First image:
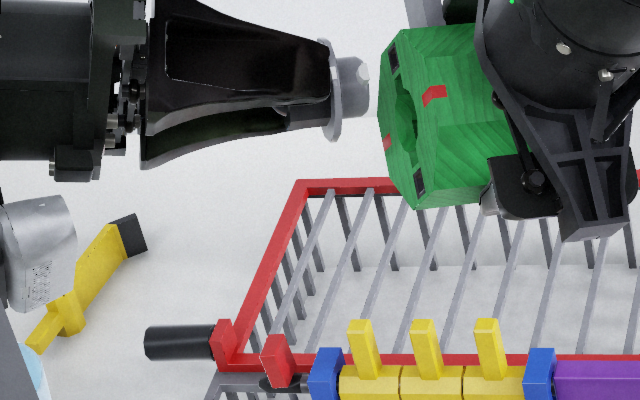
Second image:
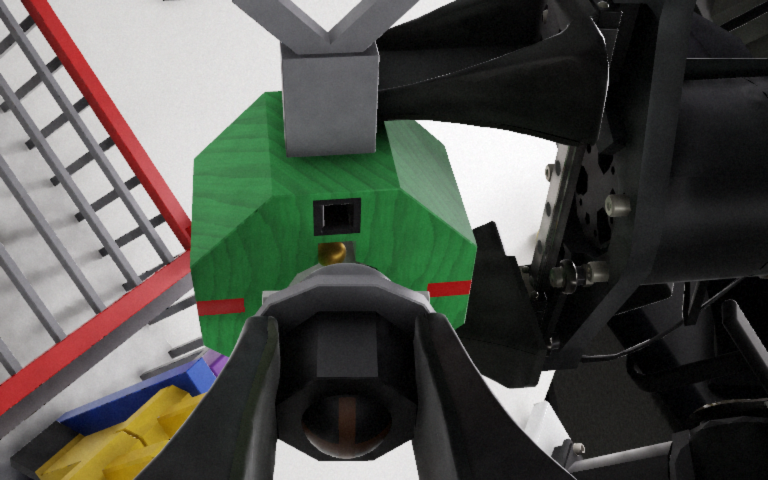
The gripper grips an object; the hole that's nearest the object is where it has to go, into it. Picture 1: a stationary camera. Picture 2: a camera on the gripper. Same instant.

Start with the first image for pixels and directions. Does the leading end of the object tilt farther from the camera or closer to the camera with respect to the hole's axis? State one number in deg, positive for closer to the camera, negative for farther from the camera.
6
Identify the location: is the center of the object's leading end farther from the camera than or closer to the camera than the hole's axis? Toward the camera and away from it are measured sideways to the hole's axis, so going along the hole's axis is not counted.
Farther
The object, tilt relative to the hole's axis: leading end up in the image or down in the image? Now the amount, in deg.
0°
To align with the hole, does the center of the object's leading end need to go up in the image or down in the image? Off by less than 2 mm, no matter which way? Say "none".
Down
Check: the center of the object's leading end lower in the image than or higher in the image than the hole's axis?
Higher
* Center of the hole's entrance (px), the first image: [406, 120]
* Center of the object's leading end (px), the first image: [363, 85]
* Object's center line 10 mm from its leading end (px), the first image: [338, 88]
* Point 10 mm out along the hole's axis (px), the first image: [382, 122]
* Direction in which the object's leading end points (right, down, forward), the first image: [0.98, -0.12, 0.18]
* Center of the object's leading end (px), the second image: [346, 298]
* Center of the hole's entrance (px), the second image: [337, 297]
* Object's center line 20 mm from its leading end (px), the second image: [346, 371]
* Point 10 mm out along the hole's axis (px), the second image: [341, 328]
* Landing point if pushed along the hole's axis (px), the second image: [339, 250]
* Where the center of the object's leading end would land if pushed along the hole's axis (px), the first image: [398, 82]
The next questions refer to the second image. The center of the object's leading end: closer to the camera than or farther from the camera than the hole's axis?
Closer
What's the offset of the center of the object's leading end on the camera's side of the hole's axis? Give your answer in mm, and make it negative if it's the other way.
15.6
